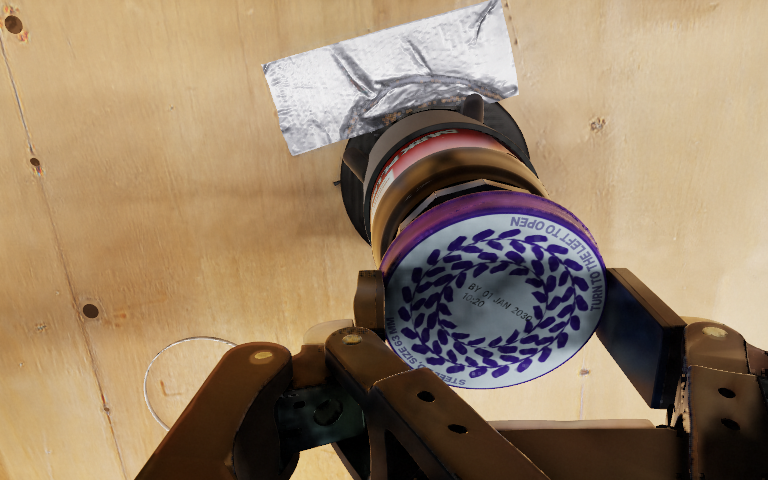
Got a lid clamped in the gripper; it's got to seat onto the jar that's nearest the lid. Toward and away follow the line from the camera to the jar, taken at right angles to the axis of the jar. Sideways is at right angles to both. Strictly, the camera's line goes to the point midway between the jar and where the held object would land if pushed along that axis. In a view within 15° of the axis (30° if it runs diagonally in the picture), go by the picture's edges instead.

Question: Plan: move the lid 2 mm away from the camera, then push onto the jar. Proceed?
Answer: No. Swing the lid's rear end 5.1° right and 11.7° toward the camera, pivoting on its leading end. Then make that move, and guide it straight on.
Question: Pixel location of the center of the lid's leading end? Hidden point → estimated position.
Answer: (487, 289)
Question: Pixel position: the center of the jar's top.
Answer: (481, 275)
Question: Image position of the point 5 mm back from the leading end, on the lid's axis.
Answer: (490, 300)
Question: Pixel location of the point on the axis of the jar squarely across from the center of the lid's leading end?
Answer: (490, 296)
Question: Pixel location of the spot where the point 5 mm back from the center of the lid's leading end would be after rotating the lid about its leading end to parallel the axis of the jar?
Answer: (490, 297)
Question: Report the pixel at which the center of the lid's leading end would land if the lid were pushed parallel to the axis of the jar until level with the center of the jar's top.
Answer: (477, 269)
